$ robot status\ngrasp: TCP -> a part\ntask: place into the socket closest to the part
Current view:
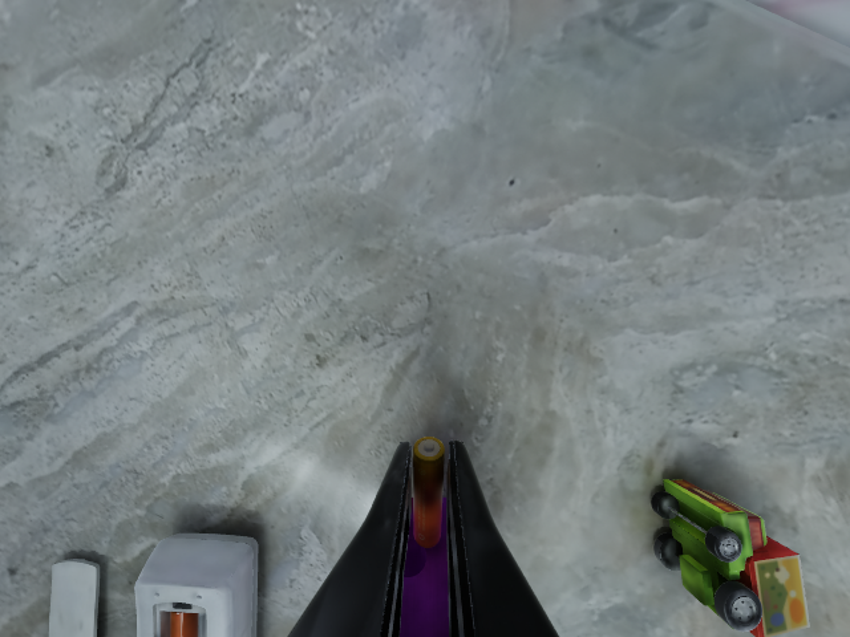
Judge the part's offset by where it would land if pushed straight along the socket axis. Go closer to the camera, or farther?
Closer.

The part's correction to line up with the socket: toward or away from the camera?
Toward

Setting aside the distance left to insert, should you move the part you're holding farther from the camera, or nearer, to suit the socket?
Nearer

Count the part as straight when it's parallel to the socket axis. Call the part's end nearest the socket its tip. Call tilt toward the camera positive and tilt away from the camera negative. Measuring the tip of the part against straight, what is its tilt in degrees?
-7°

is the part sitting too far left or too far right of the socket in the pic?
too far right

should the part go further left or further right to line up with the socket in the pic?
further left
